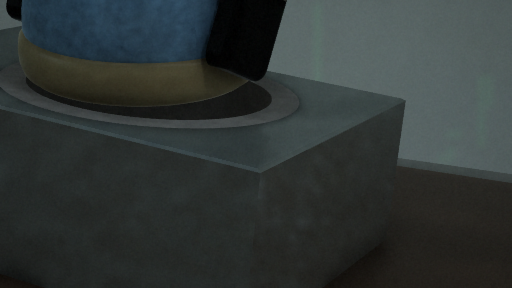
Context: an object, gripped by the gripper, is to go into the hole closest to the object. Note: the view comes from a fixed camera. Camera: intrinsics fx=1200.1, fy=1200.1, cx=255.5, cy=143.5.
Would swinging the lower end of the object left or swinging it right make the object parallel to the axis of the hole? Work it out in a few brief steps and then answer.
Lower end at [140, 69]
10 mm back along its center line: [140, 34]
If it were straight, that would be at [143, 33]
The difference has a component of 3.0 px left
At about 3.73 px/mm, that's 3.0 / 3.73 = 0.8 mm
Its back end leans asin(0.8 / 10) = 5° that way, so its lower end points right
Answer: left
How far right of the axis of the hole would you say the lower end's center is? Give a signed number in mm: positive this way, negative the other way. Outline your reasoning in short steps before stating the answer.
Lower end at [140, 69], hole at [150, 86]
Gap along the axis ≈ 4.0 mm
Pushed straight in, it lands at [139, 83]
Its miss has a component of 11.0 px left
Scale that way ≈ 3.69 px/mm
Offset = 11.0 / 3.69 = 3.0 mm
Answer: -3.0
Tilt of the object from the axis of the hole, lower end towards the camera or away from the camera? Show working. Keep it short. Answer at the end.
If it were straight, the object would be seen about 77° from end-on
It's seen about 72° from end-on
Its back end leans 77 - 72 = 5° towards the camera, so its lower end points away from the camera
Answer: away
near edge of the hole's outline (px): [148, 118]
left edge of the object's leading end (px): [24, 68]
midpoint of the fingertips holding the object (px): [124, 67]
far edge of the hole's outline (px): [151, 60]
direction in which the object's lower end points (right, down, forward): [-0.03, 0.93, 0.37]
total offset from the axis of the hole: 3.8 mm
